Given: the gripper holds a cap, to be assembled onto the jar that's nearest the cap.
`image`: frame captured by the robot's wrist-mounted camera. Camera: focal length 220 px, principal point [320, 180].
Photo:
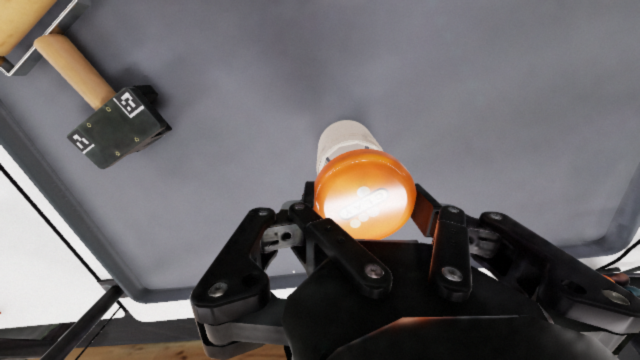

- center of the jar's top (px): [353, 174]
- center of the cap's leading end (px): [361, 194]
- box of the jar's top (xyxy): [319, 141, 387, 203]
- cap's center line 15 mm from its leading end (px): [364, 206]
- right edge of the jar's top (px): [387, 164]
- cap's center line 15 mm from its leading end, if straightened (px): [364, 205]
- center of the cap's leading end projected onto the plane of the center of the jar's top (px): [353, 169]
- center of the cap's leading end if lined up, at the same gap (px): [360, 200]

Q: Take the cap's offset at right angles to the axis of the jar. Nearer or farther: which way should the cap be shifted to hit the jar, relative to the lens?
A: Farther

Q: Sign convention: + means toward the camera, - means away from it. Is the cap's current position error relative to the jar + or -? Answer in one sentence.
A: The error is +.

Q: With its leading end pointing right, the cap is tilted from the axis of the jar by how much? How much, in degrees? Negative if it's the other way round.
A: 0
